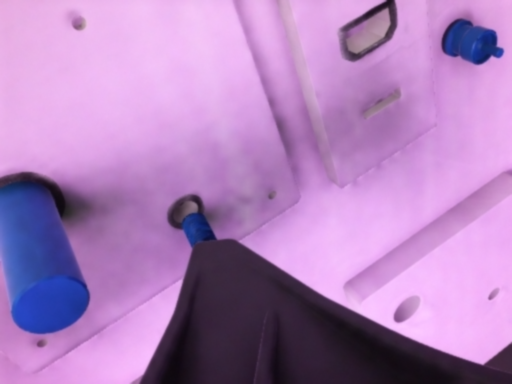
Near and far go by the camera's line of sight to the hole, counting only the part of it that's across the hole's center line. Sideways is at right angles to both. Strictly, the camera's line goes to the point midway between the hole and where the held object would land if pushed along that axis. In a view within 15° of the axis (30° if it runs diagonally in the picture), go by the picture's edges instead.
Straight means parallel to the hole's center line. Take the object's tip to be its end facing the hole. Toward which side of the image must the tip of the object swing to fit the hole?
Left

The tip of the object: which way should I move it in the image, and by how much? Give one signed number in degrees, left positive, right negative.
6°

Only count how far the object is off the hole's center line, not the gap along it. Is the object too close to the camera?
No.
